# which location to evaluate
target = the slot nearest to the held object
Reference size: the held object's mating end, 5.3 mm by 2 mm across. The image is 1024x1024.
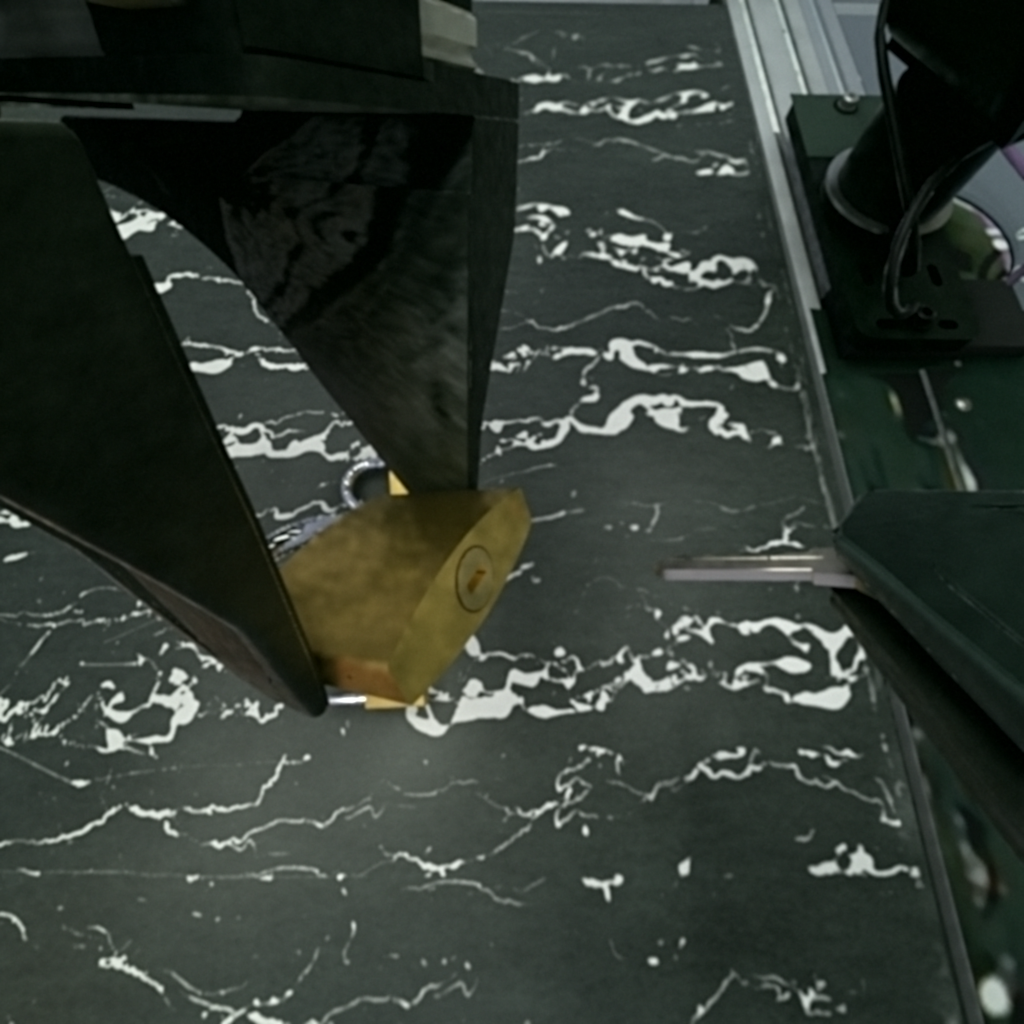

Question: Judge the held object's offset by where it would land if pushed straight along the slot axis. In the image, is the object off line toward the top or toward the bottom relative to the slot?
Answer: Toward the top
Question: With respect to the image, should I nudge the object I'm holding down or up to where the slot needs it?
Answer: down
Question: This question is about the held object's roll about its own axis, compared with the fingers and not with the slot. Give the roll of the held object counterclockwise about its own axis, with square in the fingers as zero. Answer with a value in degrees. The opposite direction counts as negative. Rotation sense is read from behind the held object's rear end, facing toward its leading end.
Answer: -12
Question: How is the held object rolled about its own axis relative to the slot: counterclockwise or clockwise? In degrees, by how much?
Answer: clockwise, 11 degrees
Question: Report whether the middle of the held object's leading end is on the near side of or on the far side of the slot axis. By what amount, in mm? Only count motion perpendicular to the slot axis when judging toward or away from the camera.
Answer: far side, 4 mm
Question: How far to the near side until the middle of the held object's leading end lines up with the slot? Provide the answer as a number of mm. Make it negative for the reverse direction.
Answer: 4
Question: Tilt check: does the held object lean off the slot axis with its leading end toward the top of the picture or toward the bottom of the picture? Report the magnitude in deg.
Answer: down, 3 degrees
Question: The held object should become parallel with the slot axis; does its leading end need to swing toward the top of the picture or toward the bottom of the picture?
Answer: up
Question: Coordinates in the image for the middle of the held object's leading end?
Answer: (655, 568)
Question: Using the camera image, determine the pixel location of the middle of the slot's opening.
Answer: (476, 578)
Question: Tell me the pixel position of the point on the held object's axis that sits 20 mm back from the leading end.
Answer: (805, 567)
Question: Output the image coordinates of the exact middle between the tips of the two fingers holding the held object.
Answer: (820, 587)
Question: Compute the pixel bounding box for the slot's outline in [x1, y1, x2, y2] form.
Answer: [466, 562, 486, 596]
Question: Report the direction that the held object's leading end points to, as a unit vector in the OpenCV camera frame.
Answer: [-0.88, 0.06, 0.47]
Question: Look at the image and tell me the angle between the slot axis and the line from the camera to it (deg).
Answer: 56 degrees
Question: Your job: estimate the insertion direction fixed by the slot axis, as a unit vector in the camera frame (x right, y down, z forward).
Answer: [-0.87, 0.02, 0.50]
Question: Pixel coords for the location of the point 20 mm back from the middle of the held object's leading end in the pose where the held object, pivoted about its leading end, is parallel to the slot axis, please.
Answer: (805, 574)
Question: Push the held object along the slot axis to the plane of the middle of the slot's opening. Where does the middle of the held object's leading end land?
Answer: (490, 562)
